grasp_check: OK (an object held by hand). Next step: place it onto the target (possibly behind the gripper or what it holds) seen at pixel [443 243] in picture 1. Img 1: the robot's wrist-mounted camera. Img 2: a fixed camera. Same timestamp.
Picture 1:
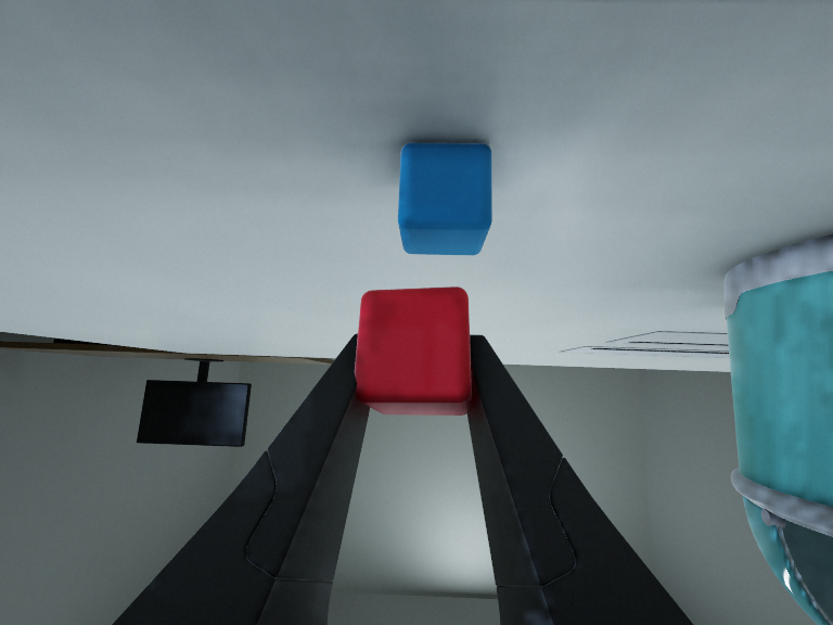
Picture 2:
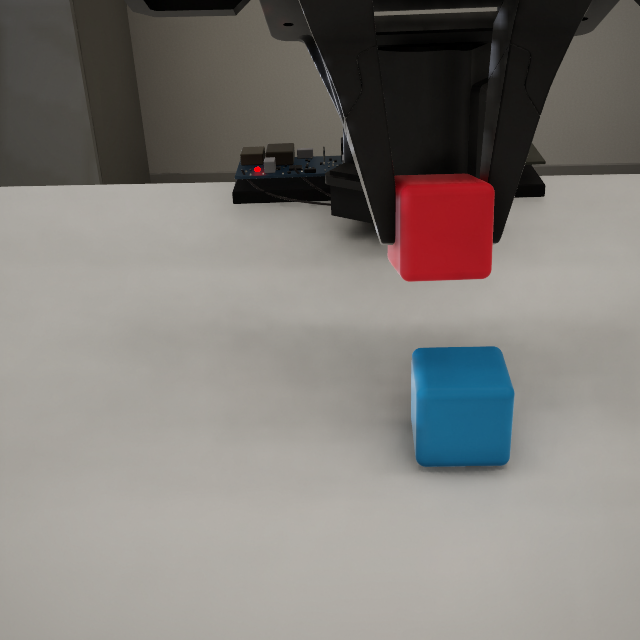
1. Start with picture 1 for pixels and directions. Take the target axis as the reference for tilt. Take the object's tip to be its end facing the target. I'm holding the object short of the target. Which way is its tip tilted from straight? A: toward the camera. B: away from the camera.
B
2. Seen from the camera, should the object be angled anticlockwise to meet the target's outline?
No
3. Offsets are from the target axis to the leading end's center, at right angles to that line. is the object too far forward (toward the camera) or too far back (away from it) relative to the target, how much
too far forward, 14 mm
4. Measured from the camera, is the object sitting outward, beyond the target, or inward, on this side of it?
Inward
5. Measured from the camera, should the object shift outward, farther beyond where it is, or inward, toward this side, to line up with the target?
Outward
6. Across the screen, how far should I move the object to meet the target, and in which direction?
6 mm to the right
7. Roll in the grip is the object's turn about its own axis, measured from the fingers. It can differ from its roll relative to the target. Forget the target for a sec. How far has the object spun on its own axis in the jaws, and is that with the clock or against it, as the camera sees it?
6.9 degrees against the clock
